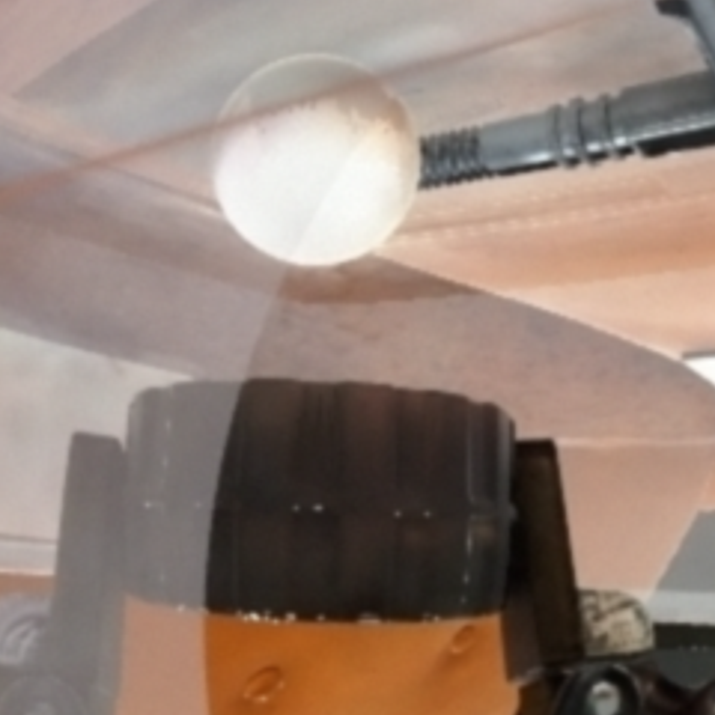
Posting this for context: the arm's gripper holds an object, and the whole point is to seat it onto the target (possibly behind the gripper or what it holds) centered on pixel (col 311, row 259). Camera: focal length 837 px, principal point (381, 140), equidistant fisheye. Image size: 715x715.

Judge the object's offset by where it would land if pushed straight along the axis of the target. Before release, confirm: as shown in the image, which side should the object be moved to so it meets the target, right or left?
Left

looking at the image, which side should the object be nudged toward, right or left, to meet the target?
left

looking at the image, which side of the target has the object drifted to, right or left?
right

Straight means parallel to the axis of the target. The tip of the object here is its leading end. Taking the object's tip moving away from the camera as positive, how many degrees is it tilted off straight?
5°
